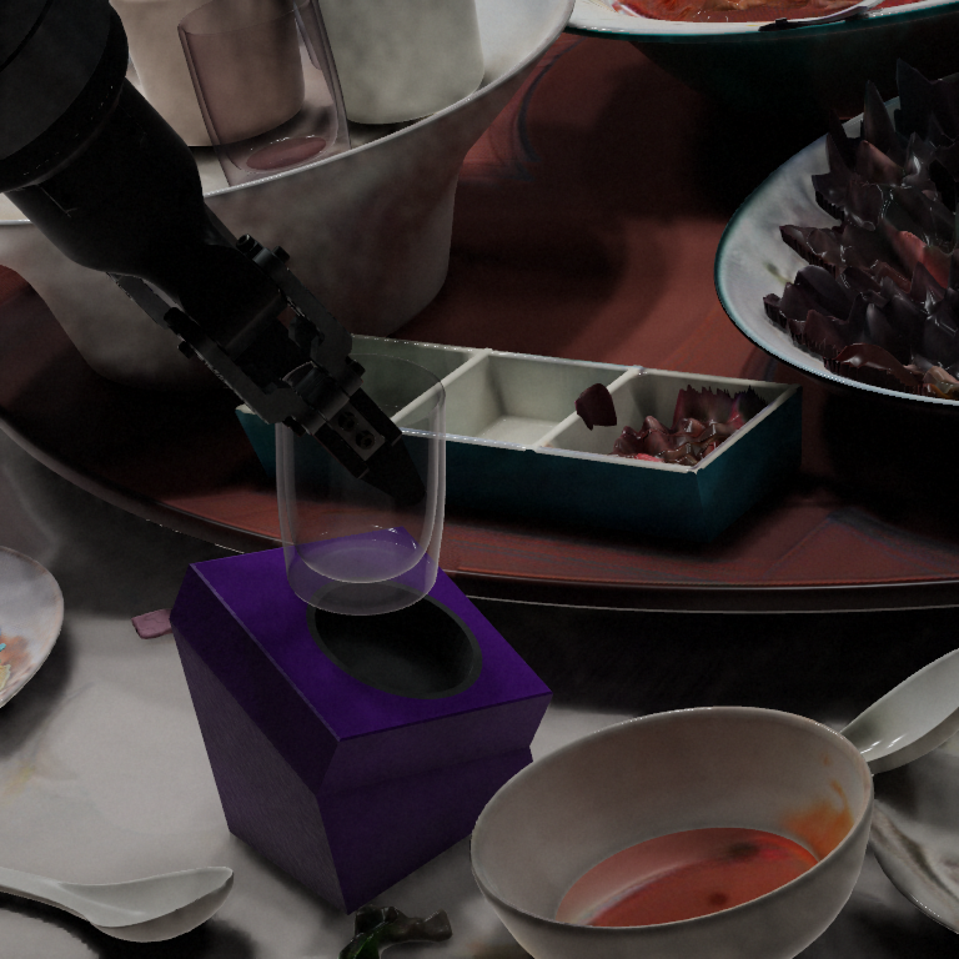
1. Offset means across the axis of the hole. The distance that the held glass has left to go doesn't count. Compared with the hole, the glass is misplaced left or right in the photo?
Left

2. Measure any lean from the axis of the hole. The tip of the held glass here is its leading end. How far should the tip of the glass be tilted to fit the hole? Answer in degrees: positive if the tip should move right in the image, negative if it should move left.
-19°

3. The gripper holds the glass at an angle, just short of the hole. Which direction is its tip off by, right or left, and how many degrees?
Right, 19 degrees

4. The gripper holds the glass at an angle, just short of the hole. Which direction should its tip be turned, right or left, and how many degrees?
Left, 19 degrees

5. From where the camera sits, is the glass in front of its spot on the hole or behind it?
behind
